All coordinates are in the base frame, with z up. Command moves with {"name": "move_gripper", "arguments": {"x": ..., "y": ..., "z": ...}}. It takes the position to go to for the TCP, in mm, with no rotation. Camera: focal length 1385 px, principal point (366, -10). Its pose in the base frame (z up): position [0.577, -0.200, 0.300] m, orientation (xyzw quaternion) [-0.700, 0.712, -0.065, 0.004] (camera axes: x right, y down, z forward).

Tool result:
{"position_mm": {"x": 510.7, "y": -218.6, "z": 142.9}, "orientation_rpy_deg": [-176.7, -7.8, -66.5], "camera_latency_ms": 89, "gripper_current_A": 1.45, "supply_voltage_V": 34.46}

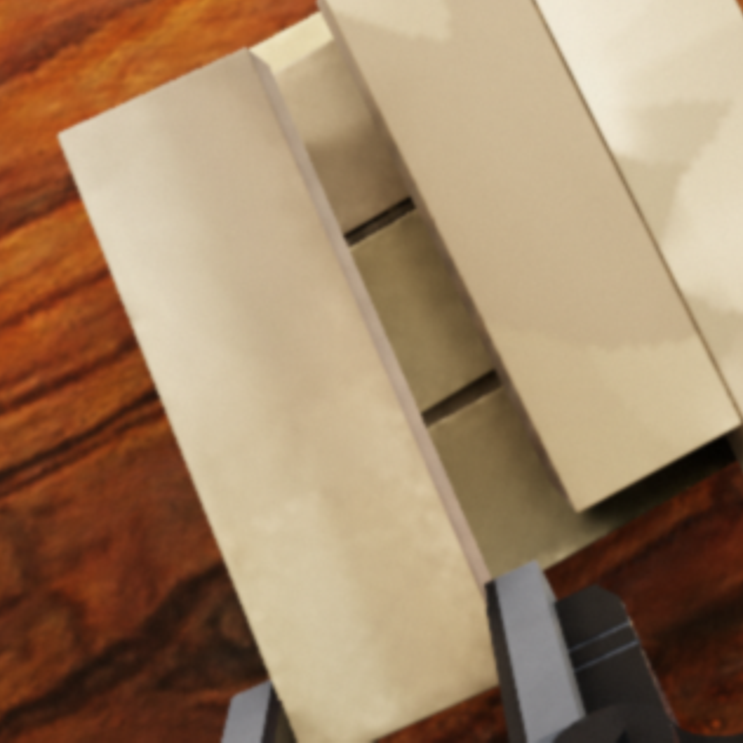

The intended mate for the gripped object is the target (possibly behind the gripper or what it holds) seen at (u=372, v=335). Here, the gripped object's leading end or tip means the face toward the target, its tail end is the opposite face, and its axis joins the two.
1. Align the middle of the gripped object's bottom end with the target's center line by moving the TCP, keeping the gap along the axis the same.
{"name": "move_gripper", "arguments": {"x": 512.5, "y": -230.0, "z": 142.9}}
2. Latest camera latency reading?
89 ms
